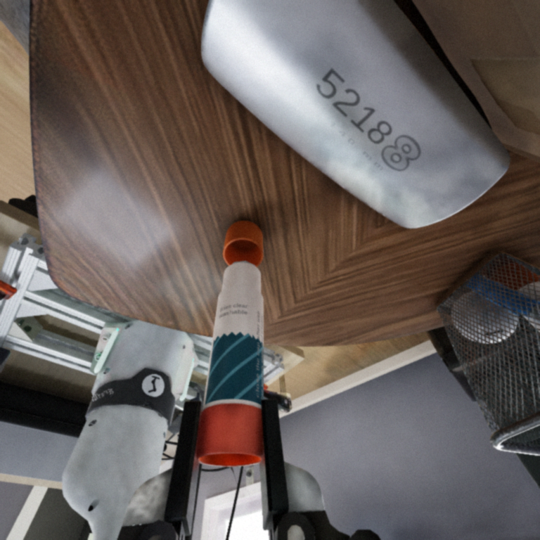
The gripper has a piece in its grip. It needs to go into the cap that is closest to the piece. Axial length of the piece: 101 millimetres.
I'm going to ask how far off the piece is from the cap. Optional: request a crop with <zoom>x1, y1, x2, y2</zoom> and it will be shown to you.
<zoom>100, 200, 330, 430</zoom>
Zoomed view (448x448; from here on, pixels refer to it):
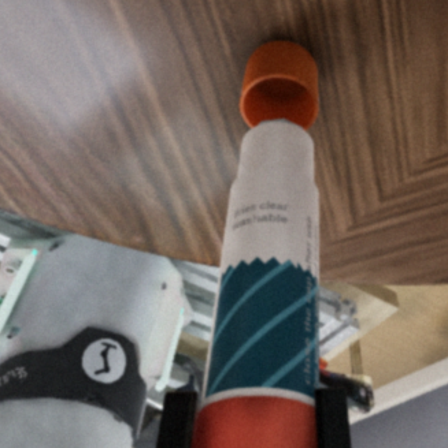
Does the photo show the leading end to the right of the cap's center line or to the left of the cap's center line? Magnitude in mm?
right, 1 mm
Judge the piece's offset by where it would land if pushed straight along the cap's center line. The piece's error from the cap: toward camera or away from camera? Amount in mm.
Away from camera, 7 mm.
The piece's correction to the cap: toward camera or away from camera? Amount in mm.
Toward camera, 7 mm.
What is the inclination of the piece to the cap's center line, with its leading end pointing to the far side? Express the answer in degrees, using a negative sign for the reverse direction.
-8
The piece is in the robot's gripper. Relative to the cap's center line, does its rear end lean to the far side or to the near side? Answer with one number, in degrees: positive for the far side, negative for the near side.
+8
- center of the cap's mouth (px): [279, 107]
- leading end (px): [278, 138]
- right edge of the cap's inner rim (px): [315, 110]
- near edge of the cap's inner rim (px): [281, 77]
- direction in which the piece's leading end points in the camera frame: [-0.02, -0.72, 0.69]
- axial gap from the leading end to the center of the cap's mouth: 8 mm
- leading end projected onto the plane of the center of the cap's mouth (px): [279, 124]
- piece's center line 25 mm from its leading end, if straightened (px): [274, 191]
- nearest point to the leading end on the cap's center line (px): [278, 121]
